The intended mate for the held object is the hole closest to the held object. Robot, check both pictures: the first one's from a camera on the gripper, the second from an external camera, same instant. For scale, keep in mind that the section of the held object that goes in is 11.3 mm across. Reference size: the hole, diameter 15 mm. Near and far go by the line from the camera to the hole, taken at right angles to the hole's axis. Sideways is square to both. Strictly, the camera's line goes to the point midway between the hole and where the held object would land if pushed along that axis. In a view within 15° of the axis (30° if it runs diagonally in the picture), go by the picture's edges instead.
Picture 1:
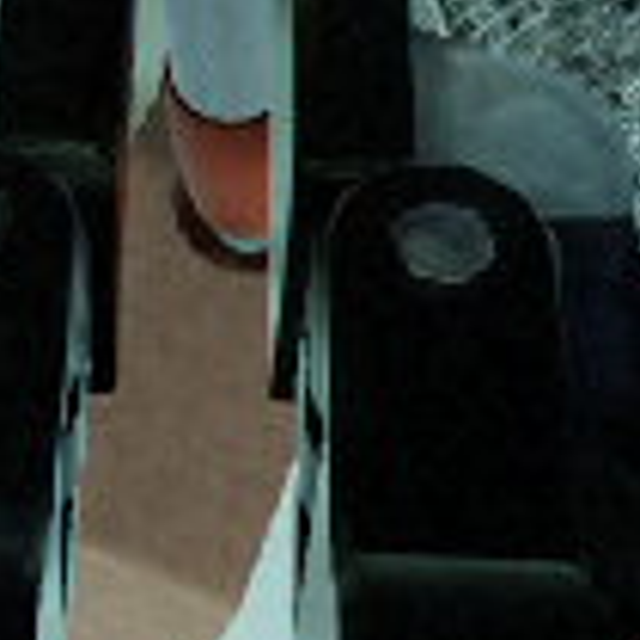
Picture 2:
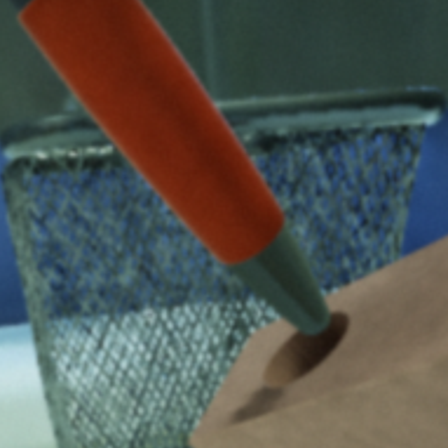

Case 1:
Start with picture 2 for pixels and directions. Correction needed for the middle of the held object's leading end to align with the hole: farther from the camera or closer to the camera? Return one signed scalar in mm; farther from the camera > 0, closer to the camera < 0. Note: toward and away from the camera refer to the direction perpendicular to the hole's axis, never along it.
1

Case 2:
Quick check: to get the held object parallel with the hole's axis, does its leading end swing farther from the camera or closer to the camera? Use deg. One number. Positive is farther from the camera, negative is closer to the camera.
-15

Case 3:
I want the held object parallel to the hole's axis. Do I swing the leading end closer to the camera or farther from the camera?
closer

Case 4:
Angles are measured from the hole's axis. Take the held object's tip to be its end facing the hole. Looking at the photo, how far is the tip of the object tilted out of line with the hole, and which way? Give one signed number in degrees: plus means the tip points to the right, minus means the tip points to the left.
-5°

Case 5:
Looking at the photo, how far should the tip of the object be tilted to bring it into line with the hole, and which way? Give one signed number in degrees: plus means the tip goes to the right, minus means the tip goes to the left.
5°
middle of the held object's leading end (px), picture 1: [250, 231]
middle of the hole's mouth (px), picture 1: [245, 203]
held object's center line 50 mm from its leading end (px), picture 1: [233, 81]
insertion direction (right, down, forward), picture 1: [-0.18, 0.51, 0.84]
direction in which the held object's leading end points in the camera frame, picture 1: [0.04, 0.36, 0.93]
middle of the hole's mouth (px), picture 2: [303, 349]
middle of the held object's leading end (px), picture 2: [317, 324]
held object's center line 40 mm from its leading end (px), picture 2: [141, 94]
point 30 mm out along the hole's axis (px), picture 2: [157, 198]
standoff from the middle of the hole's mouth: 2 mm
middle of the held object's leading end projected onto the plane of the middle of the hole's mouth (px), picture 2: [326, 334]
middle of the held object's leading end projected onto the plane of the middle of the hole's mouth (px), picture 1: [246, 239]

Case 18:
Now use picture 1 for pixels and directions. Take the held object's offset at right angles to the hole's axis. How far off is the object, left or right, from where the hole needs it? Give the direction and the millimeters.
2 mm right

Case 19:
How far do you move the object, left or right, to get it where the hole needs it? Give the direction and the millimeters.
2 mm left

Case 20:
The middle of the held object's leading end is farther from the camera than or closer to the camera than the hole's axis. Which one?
closer

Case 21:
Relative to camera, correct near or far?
Far
